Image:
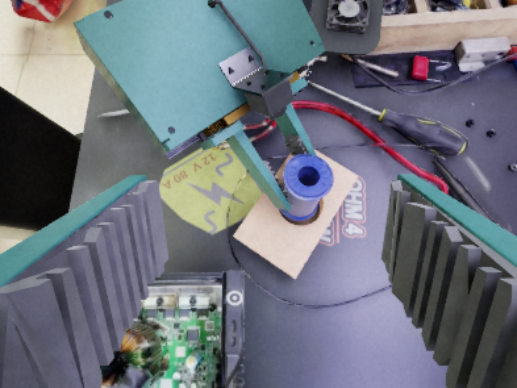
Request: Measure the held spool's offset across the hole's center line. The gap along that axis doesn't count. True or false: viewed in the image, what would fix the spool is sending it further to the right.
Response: True
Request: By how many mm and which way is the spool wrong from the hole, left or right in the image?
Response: 2.6 mm left
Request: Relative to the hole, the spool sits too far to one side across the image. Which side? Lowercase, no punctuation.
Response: left
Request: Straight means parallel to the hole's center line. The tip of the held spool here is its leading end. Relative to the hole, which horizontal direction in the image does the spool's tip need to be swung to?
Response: Right
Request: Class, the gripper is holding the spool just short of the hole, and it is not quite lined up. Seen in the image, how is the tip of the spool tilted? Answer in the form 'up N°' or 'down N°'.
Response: down 9°
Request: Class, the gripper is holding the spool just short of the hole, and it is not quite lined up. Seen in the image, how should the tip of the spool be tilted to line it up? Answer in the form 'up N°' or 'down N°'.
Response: up 9°
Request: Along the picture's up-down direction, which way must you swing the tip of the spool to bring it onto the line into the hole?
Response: Upward
